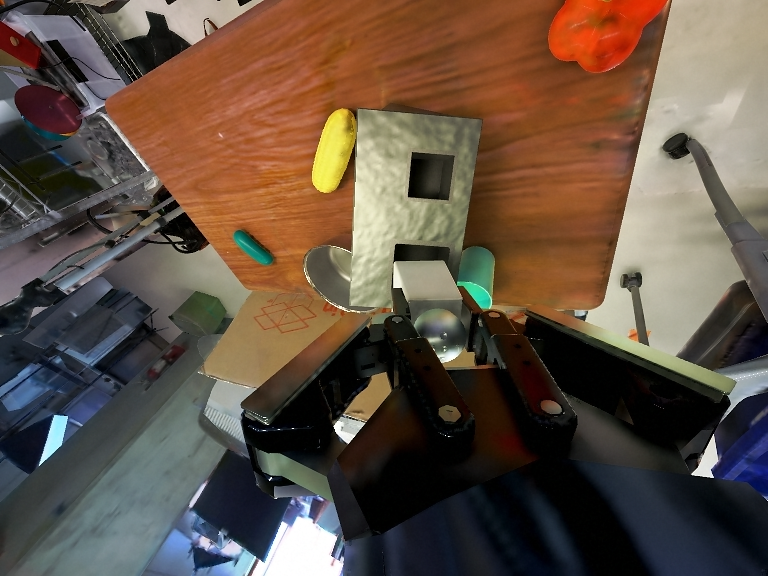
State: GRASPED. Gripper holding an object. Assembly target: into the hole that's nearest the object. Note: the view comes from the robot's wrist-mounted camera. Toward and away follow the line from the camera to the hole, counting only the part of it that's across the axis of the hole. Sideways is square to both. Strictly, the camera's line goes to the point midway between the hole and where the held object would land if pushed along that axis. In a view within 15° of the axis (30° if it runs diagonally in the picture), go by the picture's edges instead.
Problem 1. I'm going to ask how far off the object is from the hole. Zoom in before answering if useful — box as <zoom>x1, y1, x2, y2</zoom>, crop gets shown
<zoom>340, 200, 510, 370</zoom>
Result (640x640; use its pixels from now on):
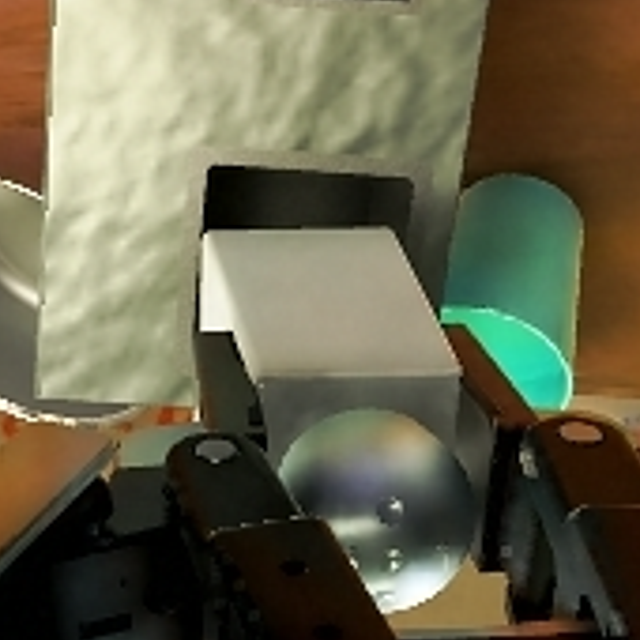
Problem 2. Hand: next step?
Swing the object's tail end 4° toward the viewer, pivoting on its leading end. Roll it 5° clockwise, as seen from its tail end. Move the object 4.5 mm to the right and 5.9 mm toward the viewer. Then guide it straight in.
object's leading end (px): (294, 317)
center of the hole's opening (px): (299, 271)
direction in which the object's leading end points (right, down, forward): [-0.04, -0.38, 0.92]
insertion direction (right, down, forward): [-0.02, -0.31, 0.95]
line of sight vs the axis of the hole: 17°
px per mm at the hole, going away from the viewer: 5.1
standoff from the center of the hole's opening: 5.7 mm
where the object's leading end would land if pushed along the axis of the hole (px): (290, 308)
